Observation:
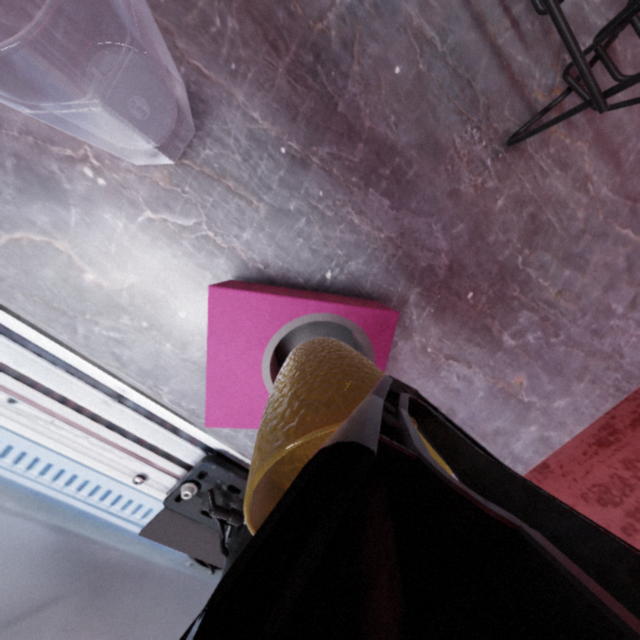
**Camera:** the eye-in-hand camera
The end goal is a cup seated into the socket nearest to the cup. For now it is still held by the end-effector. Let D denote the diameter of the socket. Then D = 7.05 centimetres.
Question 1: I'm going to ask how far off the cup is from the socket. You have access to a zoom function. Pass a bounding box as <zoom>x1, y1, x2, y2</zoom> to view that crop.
<zoom>190, 250, 410, 470</zoom>
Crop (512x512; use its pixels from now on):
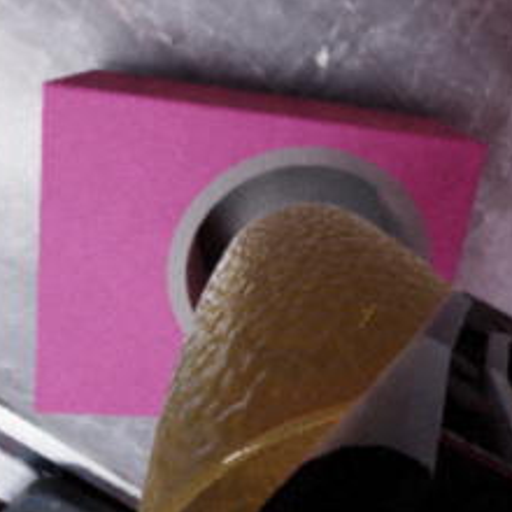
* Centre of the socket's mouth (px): [303, 275]
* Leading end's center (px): [303, 276]
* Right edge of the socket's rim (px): [412, 245]
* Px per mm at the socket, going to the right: 3.3
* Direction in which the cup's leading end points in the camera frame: [-0.14, -0.35, 0.93]
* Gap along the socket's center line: 3.0 mm
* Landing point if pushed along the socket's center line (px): [302, 271]
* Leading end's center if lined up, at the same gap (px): [304, 280]
